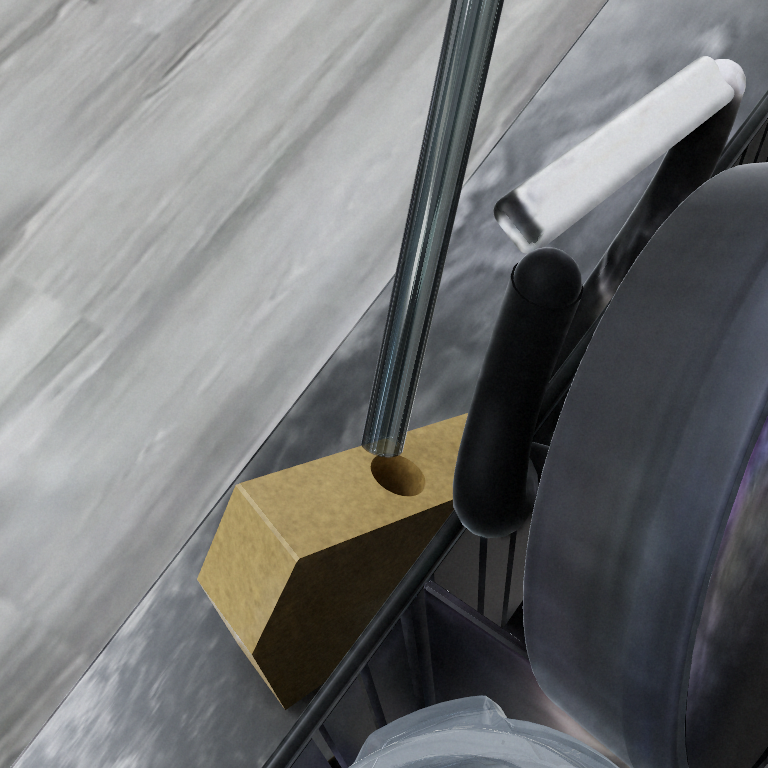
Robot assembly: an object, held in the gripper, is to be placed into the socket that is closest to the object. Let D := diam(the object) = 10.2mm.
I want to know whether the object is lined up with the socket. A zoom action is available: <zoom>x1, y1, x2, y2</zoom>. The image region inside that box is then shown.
<zoom>290, 270, 510, 490</zoom>
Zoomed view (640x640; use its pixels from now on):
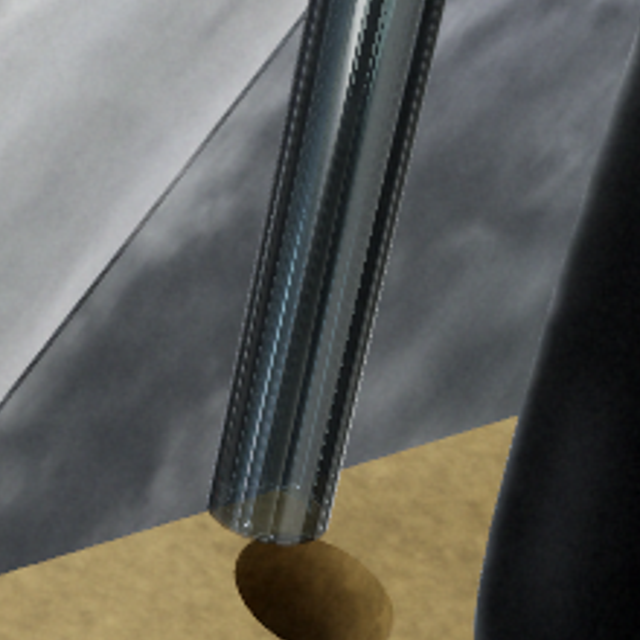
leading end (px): x=267, y=512
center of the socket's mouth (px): x=314, y=595
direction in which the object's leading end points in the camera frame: [-0.18, 0.88, 0.45]
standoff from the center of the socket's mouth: 2.6 mm
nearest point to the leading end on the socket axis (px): x=326, y=572
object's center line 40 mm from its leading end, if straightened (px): x=459, y=132
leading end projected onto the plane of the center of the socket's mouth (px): x=256, y=534
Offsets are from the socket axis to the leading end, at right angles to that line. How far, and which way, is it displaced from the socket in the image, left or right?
6.5 mm left
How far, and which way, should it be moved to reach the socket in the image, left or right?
6.5 mm right
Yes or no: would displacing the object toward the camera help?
Yes
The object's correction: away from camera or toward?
Toward the camera.
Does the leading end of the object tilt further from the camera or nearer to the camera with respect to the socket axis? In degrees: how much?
nearer, 7°
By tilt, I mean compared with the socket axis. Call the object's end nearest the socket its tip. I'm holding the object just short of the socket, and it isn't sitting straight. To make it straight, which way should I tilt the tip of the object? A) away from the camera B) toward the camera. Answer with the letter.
A
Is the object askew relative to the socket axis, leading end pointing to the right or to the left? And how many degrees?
right, 13°
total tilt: 15°
